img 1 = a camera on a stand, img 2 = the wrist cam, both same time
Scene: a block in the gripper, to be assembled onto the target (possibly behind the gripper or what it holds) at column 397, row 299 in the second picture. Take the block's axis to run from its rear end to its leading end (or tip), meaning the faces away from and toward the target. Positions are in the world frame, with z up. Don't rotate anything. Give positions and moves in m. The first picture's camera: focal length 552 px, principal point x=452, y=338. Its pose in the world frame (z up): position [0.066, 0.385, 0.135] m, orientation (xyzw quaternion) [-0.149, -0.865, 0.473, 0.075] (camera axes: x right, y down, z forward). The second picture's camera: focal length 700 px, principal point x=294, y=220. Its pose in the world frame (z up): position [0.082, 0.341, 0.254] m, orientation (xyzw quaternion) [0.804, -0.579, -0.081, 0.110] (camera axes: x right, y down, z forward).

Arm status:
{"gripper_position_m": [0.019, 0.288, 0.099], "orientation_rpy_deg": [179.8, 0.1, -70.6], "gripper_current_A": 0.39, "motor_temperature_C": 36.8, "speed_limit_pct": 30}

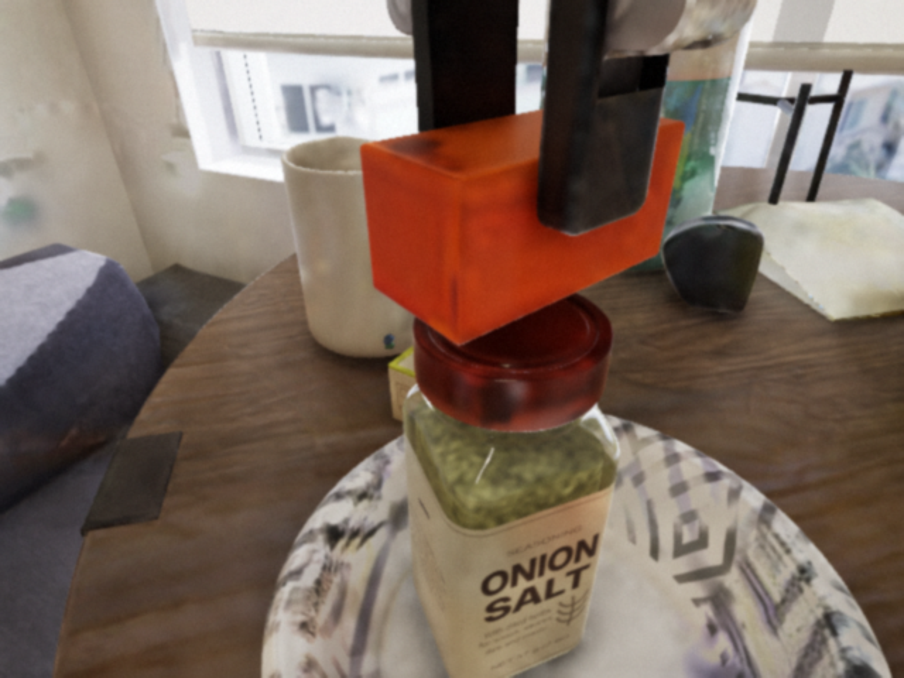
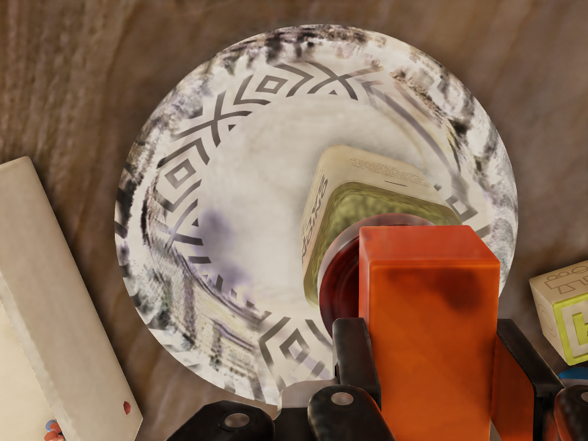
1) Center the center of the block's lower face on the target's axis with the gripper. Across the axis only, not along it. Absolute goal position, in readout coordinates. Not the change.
[0.023, 0.292, 0.099]
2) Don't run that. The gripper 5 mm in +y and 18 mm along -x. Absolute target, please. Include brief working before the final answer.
Now at [0.019, 0.288, 0.099]
Move by [-0.018, 0.005, 0.000]
x: 0.019 - 0.018 = 0.001
y: 0.288 + 0.005 = 0.293
z: 0.099 + 0.000 = 0.099
Answer: [0.001, 0.293, 0.099]
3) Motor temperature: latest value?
36.8 C
